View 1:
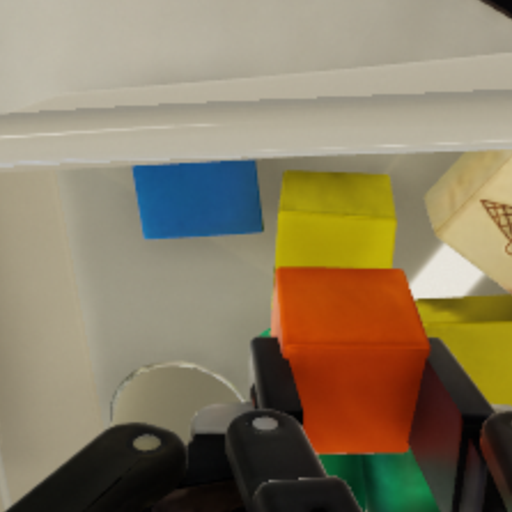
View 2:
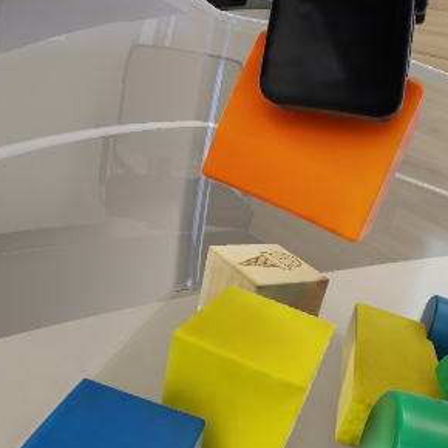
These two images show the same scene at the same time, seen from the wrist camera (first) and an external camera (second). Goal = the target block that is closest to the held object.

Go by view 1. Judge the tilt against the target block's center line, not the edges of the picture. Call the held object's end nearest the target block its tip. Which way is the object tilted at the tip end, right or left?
Left
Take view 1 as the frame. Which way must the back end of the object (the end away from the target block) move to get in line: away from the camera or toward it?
Toward it
